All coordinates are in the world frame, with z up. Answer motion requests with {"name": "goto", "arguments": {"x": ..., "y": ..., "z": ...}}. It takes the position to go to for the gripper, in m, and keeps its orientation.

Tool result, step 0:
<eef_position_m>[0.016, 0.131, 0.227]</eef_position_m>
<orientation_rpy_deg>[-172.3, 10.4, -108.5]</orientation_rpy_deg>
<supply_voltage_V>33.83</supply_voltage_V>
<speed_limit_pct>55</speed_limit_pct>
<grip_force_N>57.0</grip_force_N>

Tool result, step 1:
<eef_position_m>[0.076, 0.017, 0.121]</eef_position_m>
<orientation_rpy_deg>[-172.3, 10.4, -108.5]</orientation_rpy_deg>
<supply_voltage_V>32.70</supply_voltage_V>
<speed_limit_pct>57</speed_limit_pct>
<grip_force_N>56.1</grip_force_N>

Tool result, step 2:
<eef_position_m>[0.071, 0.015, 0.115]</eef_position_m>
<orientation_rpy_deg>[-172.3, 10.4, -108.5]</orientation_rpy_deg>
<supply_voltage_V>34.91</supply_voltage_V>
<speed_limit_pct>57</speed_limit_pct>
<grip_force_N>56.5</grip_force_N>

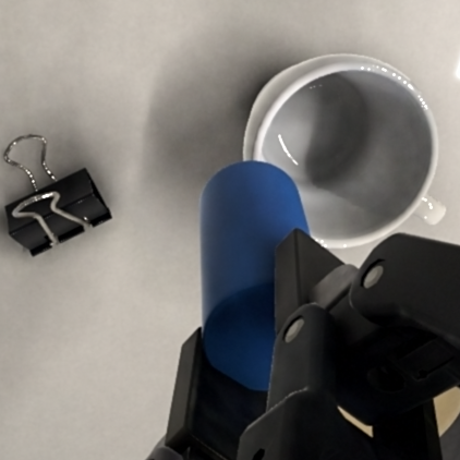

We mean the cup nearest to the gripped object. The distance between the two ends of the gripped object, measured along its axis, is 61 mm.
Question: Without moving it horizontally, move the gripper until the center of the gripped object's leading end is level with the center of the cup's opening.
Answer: {"name": "goto", "arguments": {"x": 0.071, "y": 0.015, "z": 0.097}}
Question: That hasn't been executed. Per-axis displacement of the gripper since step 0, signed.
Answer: [0.055, -0.116, -0.112]
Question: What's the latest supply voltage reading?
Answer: 34.91 V
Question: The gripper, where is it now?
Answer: [0.071, 0.015, 0.115]
